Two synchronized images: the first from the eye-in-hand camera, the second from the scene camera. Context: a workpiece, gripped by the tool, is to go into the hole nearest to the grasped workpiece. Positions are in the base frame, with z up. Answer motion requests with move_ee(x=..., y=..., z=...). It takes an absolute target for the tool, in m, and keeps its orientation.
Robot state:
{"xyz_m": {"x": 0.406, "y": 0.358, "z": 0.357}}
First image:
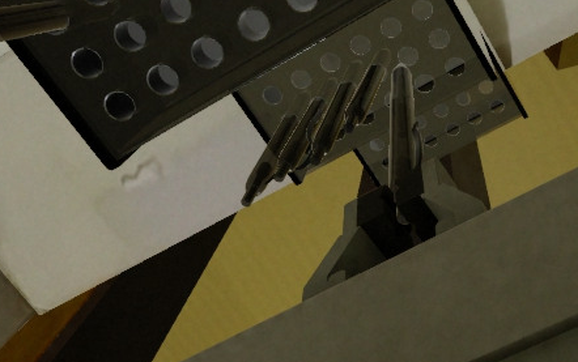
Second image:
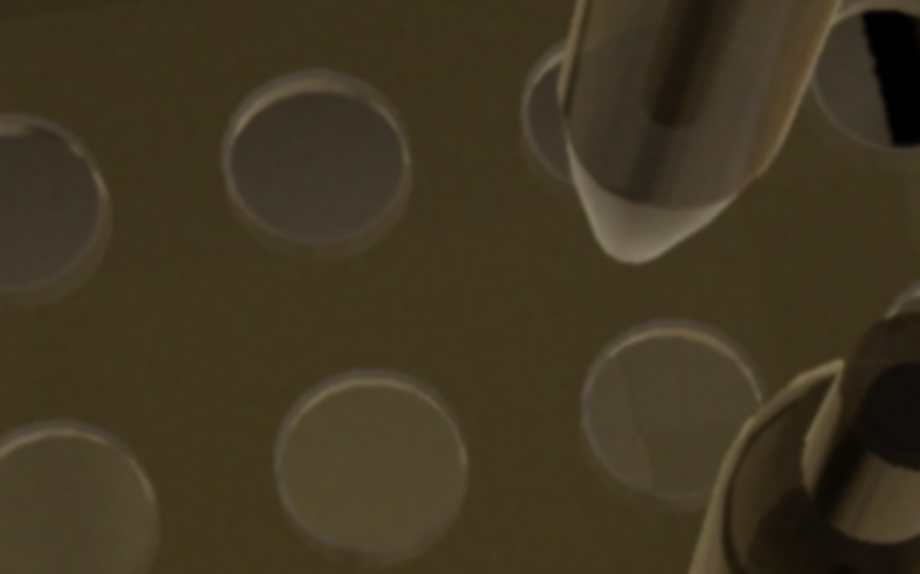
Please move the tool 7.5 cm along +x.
move_ee(x=0.481, y=0.358, z=0.357)
